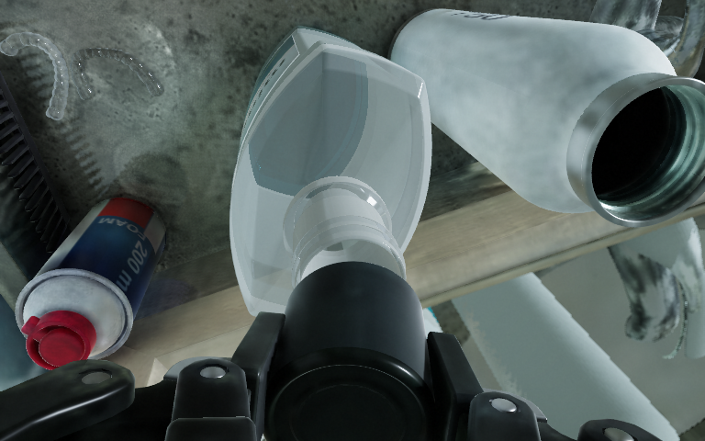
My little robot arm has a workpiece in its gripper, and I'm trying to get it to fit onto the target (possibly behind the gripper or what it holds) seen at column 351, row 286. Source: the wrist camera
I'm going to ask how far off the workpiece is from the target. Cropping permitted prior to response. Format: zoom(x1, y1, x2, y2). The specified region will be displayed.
zoom(210, 140, 490, 420)
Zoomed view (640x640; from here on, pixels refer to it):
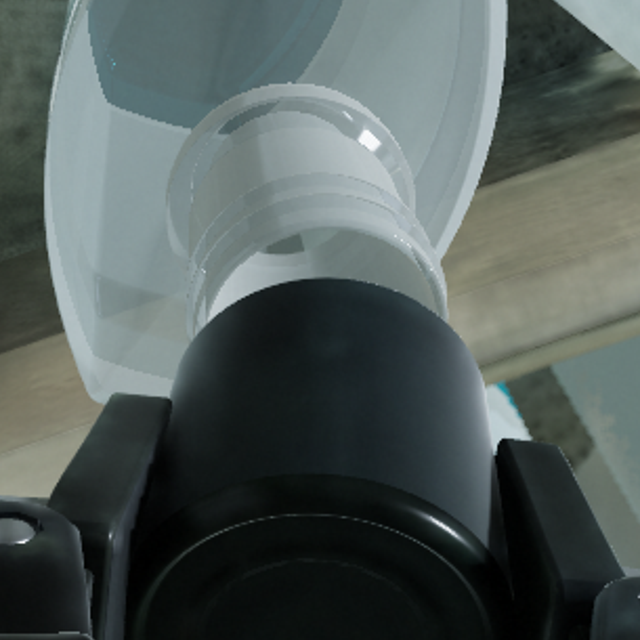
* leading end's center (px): [328, 412]
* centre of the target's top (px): [323, 336]
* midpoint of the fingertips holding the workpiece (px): [323, 491]
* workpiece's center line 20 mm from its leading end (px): [322, 514]
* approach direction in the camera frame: [-0.14, -0.41, 0.90]
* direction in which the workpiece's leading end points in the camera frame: [0.04, -0.41, 0.91]
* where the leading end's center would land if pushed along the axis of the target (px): [321, 384]
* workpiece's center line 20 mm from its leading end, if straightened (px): [353, 512]

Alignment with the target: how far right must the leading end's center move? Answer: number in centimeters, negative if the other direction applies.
0.19

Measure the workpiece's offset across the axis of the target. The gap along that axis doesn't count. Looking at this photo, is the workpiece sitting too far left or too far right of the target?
It's sitting too far left.

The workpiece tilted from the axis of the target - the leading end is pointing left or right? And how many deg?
10 deg right

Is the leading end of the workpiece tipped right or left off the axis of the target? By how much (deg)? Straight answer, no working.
10 deg right

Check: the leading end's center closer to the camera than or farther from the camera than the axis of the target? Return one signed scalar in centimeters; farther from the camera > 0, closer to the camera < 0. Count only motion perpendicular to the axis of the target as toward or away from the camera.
0.75

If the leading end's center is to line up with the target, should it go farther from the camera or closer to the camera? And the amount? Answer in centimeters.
0.75 cm closer
